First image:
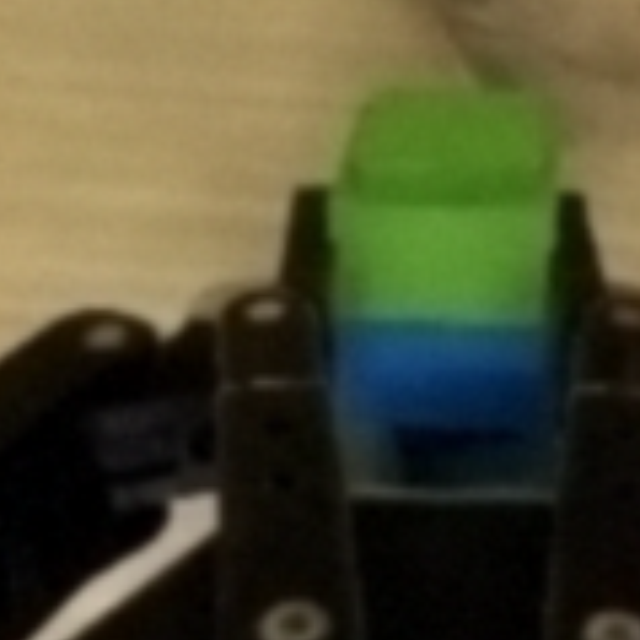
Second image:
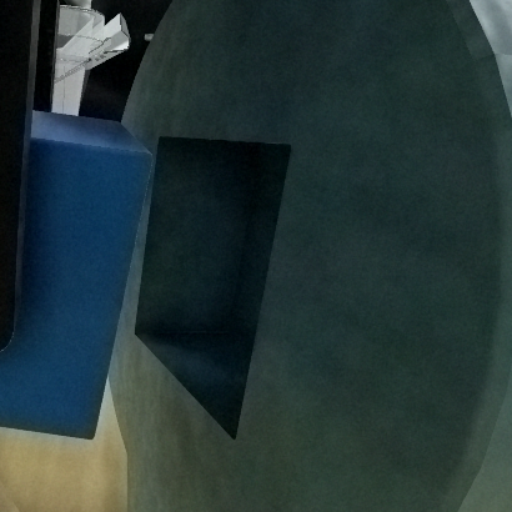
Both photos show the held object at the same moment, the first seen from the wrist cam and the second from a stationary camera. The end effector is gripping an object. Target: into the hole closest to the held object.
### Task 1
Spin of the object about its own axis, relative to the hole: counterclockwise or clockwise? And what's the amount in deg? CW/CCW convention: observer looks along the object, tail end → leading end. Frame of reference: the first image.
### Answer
clockwise, 6.6°
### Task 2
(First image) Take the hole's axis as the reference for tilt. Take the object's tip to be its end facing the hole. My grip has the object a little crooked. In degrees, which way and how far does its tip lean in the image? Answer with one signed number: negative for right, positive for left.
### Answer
11.5°
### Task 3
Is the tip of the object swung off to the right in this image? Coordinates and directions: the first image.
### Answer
No.
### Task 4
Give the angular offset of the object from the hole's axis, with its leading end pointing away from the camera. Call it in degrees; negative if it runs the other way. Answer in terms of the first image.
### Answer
5.3
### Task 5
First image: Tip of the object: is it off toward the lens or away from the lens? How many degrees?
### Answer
Away from the lens, 5.3°
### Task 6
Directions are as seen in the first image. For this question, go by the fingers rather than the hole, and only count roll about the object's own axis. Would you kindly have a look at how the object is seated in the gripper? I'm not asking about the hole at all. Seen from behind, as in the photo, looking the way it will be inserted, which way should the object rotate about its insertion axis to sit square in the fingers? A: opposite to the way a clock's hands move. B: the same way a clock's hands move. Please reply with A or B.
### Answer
A
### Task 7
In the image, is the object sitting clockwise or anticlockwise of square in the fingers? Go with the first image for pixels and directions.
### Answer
clockwise
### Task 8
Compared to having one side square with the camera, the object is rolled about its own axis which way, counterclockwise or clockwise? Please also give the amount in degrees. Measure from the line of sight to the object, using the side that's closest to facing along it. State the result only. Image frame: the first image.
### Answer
clockwise, 5.3°
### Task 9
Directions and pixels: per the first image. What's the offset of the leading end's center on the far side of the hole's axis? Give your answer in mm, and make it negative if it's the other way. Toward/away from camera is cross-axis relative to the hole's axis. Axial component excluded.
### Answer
-0.4
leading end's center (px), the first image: (452, 365)
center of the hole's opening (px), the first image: (470, 420)
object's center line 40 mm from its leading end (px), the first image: (450, 144)
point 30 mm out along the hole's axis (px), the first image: (430, 266)
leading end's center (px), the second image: (108, 260)
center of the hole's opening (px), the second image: (191, 265)
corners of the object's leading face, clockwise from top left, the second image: (120, 121), (154, 154), (94, 442), (84, 317)
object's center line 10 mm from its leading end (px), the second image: (31, 250)
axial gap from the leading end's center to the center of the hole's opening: 11.6 mm
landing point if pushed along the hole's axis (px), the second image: (193, 262)
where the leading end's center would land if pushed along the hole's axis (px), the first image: (467, 422)
